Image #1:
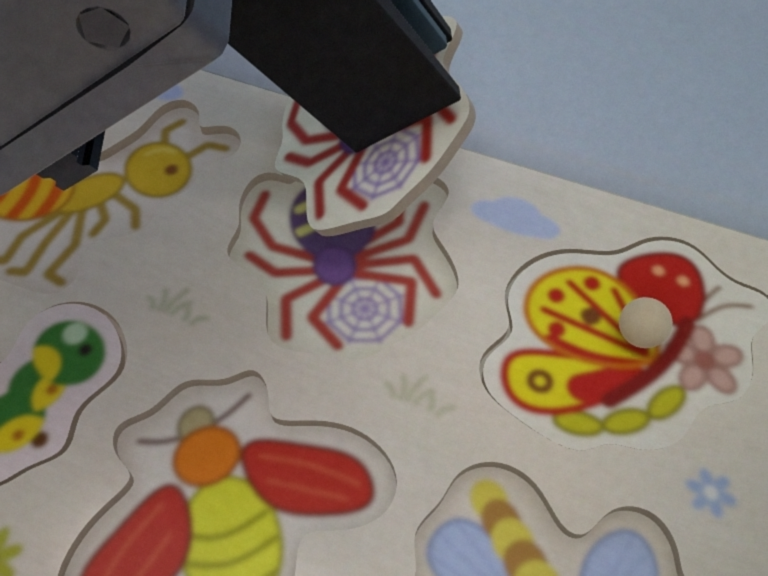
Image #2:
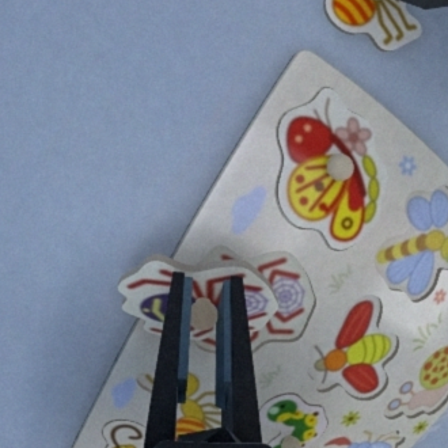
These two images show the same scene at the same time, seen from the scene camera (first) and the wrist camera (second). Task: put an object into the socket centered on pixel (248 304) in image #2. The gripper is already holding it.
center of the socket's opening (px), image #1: (347, 242)
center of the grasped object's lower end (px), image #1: (374, 122)
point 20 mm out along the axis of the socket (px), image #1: (344, 194)
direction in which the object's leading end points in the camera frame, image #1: [0.53, 0.43, 0.73]
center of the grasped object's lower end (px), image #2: (197, 300)
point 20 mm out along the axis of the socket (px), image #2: (255, 322)
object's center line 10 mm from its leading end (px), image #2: (196, 320)
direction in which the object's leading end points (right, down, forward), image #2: [0.00, -0.80, 0.60]
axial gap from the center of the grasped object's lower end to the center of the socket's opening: 18.0 mm
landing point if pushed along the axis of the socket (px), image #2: (197, 284)
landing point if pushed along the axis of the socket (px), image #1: (374, 167)
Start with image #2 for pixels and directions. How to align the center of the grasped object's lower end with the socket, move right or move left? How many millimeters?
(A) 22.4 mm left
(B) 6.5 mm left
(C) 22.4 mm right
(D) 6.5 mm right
C
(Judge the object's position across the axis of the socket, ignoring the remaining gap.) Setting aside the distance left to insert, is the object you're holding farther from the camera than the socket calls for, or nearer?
Nearer
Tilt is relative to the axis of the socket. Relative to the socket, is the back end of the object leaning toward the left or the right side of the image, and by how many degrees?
Toward the left side, 9 degrees
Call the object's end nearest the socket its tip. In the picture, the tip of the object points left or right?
right
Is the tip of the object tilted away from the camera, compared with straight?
No
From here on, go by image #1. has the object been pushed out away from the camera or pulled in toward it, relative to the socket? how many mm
pushed out away from the camera, 25.8 mm
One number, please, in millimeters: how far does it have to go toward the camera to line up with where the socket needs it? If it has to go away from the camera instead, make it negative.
+25.8 mm
